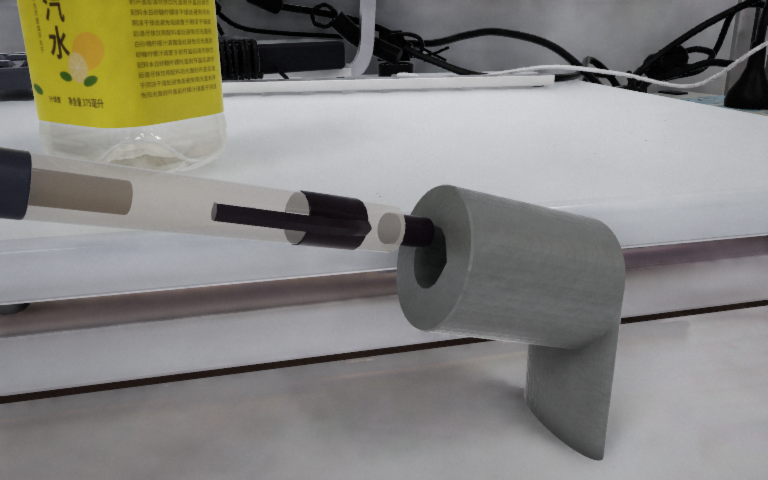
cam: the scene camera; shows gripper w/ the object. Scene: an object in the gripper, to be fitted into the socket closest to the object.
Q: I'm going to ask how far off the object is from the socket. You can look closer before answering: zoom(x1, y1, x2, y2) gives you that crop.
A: zoom(270, 140, 520, 390)
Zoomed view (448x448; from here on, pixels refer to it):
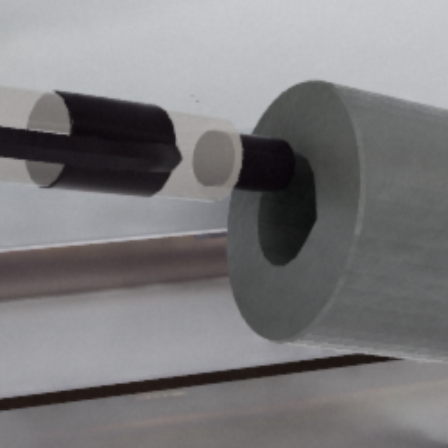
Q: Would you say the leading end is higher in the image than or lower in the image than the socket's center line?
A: higher
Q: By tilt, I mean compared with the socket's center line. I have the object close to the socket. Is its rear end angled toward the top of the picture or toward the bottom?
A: Bottom
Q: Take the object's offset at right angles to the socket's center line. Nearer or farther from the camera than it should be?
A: farther
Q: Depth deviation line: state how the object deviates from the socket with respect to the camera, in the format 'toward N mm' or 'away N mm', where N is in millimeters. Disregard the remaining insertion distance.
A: away 2.0 mm
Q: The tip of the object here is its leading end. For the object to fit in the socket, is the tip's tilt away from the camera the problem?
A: Yes
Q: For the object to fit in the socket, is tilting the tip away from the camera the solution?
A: No
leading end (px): (278, 166)
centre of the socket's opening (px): (287, 209)
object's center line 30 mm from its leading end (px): (76, 142)
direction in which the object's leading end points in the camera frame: [0.81, 0.08, 0.59]
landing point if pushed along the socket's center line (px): (287, 168)
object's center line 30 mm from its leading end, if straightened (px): (58, 124)
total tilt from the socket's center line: 11.7 deg
